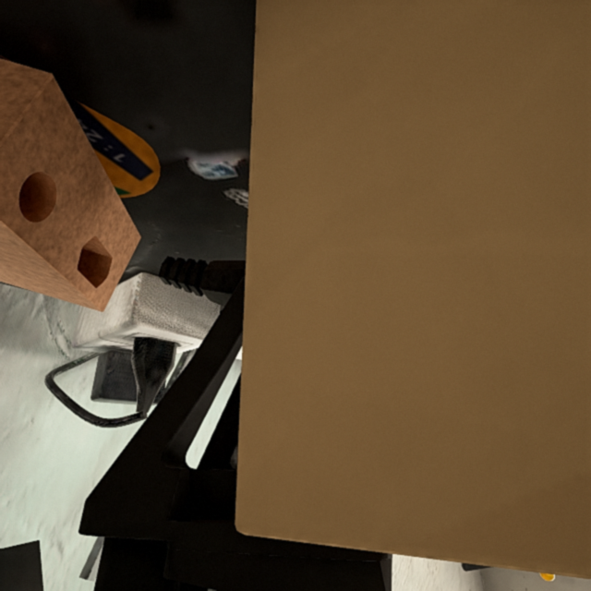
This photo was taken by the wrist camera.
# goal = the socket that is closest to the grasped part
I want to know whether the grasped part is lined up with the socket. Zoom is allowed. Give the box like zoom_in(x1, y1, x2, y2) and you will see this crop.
zoom_in(0, 130, 260, 390)
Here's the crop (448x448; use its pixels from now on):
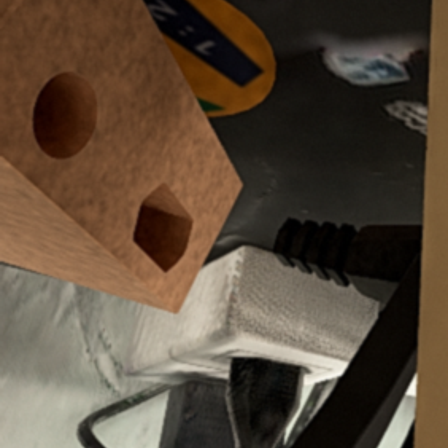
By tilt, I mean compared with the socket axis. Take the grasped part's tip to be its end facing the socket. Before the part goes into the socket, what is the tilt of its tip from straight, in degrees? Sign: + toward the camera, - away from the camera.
-10°
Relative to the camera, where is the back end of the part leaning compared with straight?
Toward the camera
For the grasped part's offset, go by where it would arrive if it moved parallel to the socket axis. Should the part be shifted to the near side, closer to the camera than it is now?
No
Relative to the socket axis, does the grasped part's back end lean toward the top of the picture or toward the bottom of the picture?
up
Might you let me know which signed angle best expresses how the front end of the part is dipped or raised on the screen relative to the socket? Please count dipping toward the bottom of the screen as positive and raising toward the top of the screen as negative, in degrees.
+3°
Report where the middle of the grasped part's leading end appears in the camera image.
(286, 241)
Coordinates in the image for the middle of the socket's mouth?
(165, 229)
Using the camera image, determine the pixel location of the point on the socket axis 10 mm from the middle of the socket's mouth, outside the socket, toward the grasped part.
(205, 241)
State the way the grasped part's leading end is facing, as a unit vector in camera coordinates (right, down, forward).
[-0.96, -0.22, 0.18]
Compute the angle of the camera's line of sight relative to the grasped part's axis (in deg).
60
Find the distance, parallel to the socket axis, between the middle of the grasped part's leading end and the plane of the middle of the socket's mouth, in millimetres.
30 mm
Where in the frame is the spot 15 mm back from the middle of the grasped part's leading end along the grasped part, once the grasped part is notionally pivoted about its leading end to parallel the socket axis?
(349, 260)
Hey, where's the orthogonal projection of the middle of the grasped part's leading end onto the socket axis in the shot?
(285, 265)
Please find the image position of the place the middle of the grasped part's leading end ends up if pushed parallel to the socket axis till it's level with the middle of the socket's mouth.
(163, 204)
